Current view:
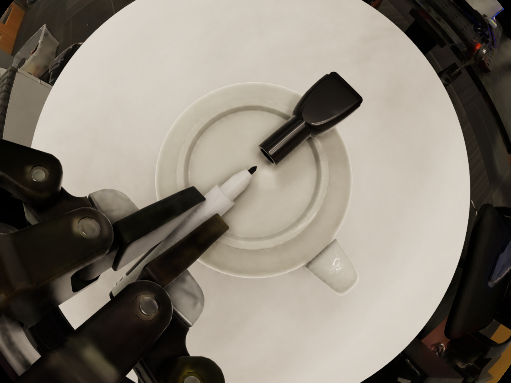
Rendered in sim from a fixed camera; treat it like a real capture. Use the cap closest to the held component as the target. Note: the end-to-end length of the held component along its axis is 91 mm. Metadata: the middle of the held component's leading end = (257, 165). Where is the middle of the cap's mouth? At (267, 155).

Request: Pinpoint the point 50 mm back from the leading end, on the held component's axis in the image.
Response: (165, 249)
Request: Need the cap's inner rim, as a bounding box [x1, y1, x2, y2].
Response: [260, 148, 273, 163]
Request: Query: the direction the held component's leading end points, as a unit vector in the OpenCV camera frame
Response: [0.74, -0.67, 0.02]
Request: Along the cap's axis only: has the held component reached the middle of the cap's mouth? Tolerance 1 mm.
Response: No
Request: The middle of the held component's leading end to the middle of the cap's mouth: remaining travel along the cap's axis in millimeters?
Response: 5.1 mm
